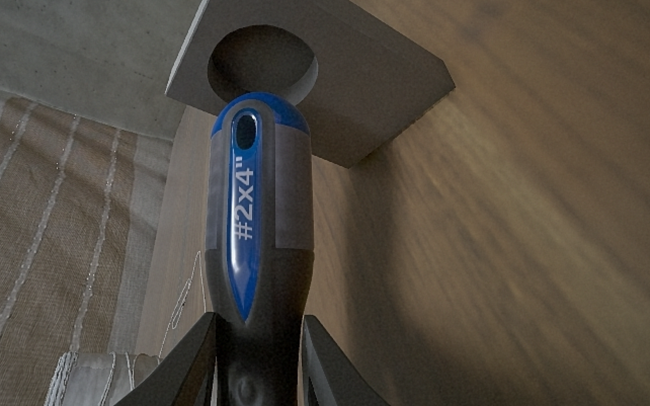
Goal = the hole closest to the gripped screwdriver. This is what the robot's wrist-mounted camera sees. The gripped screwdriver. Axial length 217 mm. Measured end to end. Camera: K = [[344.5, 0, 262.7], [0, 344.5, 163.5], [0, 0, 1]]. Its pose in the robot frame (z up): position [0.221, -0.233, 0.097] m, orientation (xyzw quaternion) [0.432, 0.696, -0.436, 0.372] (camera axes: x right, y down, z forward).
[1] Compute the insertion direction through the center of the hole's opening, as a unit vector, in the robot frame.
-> [-0.66, -0.75, 0.00]
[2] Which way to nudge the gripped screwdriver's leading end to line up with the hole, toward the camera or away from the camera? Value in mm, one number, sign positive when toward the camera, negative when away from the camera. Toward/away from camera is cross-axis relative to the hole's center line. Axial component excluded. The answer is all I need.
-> 6.7
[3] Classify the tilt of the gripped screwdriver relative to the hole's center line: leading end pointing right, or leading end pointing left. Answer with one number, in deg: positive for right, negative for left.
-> -1
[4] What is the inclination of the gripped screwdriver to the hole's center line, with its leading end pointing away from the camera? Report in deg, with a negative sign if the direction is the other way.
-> -19
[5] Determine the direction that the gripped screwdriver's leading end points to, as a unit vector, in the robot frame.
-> [-0.84, -0.52, 0.16]
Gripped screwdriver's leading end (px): x=260, y=100
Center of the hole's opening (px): x=262, y=75
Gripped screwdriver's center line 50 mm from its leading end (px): x=259, y=243
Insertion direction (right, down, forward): [0.02, -0.79, 0.61]
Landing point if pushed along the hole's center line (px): x=261, y=89
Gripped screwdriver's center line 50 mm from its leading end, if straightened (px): x=256, y=227
